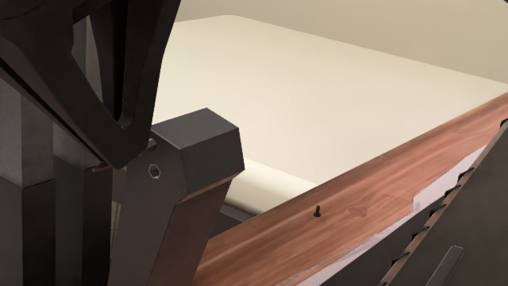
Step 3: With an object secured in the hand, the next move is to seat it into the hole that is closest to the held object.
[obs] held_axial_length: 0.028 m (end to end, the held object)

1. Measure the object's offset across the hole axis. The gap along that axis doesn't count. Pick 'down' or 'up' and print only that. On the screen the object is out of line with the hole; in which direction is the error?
up
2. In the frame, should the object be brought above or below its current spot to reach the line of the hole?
Below
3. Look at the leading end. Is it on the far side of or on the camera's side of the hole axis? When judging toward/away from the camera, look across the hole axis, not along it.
camera's side
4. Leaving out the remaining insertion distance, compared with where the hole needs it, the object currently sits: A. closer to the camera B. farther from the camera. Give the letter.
A
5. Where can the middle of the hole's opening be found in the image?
[154, 171]
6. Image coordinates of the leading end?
[152, 144]
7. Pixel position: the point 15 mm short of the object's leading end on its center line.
[121, 157]
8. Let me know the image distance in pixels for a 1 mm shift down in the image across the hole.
2.8
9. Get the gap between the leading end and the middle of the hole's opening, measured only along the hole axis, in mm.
3.0
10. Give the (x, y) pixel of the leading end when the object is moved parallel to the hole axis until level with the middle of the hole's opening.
[158, 142]
